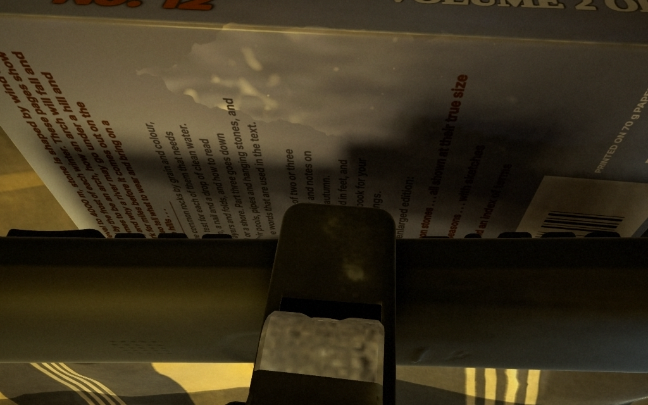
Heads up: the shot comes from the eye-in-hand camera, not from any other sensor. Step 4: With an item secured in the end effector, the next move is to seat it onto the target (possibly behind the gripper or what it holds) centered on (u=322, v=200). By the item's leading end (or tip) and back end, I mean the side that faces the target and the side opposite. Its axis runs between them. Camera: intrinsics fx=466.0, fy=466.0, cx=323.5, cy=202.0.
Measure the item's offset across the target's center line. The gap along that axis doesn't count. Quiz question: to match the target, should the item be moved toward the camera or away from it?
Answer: Away from it

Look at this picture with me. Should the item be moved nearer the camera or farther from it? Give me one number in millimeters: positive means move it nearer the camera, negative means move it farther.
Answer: -2.0 mm

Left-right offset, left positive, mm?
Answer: 1.6 mm

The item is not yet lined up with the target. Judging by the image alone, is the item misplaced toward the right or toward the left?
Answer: Toward the left

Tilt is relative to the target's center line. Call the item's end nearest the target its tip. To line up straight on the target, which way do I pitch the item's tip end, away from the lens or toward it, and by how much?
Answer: Away from the lens, 6°

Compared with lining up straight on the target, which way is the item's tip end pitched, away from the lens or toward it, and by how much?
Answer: Toward the lens, 6°

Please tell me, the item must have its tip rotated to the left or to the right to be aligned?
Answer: To the right.

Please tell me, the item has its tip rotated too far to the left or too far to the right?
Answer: Too far to the left.

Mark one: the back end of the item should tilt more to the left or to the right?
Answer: left
